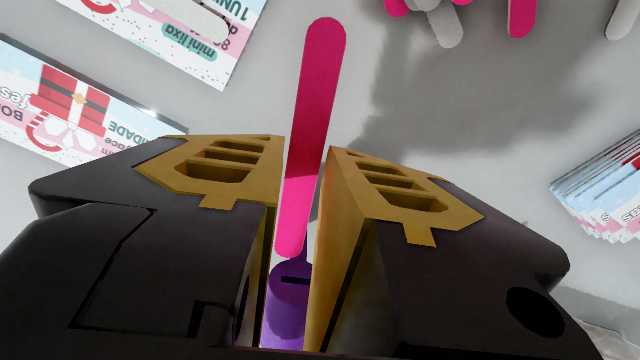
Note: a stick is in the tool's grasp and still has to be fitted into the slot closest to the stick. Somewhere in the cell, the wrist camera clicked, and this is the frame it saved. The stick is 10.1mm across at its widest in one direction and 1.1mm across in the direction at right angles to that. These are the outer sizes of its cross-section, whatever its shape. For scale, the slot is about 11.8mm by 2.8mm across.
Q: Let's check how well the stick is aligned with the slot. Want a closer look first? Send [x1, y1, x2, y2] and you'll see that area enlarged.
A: [210, 170, 360, 320]
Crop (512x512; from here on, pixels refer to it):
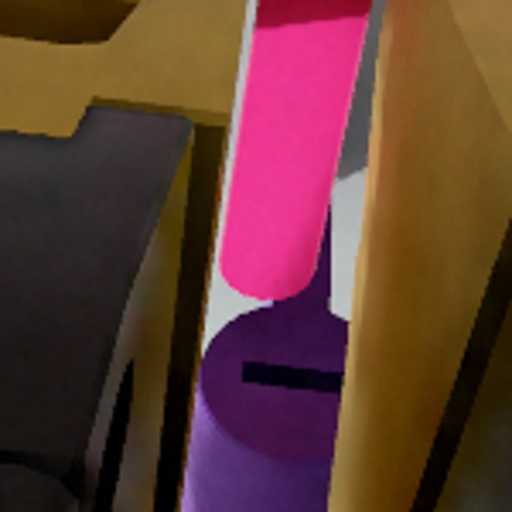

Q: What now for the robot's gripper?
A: Move the stick 6 mm right and 4 mm to the near side. Then slide it straight in.
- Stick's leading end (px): (261, 296)
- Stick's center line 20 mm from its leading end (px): (287, 151)
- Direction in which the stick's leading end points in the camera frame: [-0.18, 0.82, 0.54]

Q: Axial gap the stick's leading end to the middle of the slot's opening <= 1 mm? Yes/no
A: No
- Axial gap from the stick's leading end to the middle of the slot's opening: 7 mm
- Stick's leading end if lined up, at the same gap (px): (306, 335)
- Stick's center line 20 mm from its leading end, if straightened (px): (288, 156)
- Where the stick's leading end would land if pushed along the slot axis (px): (252, 338)
